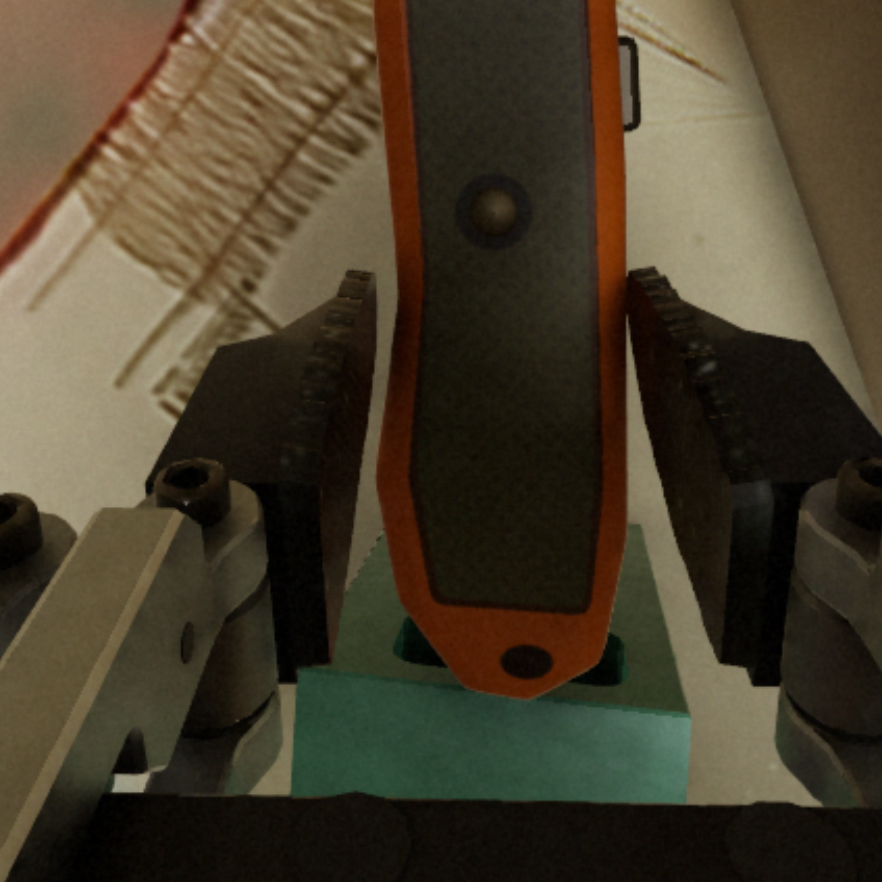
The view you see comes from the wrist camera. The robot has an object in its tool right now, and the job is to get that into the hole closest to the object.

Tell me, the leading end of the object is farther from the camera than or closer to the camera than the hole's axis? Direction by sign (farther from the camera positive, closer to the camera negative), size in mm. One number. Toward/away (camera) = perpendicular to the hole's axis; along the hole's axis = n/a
-19.5
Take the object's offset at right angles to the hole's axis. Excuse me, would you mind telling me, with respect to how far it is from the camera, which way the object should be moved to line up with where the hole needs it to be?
Farther from the camera
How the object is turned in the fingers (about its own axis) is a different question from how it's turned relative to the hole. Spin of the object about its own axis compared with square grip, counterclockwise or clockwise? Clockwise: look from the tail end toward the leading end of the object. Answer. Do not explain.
clockwise
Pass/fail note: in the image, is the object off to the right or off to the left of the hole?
Off to the right
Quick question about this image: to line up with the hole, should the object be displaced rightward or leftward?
It should be displaced leftward.
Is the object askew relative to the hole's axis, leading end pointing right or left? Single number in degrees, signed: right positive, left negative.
5
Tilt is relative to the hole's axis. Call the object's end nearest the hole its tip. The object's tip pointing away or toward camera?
away
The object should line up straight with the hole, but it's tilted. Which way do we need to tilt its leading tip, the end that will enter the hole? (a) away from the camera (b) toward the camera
b
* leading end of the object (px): [513, 674]
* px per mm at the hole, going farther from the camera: 2.5
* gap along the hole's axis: 4.0 mm
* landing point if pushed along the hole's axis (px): [512, 701]
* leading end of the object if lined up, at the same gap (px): [512, 621]
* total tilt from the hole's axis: 12°
